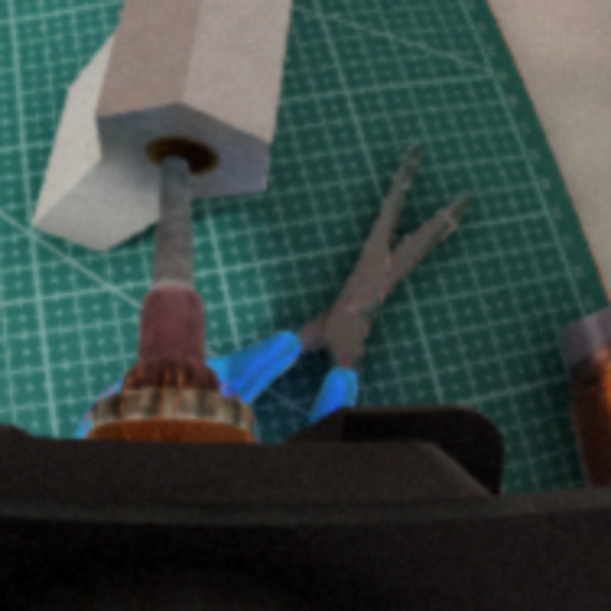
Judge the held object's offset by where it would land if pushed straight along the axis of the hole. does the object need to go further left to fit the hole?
no
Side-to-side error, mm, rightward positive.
-1.3 mm
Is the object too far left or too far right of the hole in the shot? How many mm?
Left, 1.3 mm
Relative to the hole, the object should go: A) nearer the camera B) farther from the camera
B
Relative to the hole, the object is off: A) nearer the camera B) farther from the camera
A
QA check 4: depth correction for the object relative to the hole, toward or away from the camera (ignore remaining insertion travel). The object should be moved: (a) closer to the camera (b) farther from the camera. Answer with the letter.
b
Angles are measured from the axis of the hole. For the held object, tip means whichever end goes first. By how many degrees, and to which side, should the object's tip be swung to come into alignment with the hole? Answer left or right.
9 degrees, right
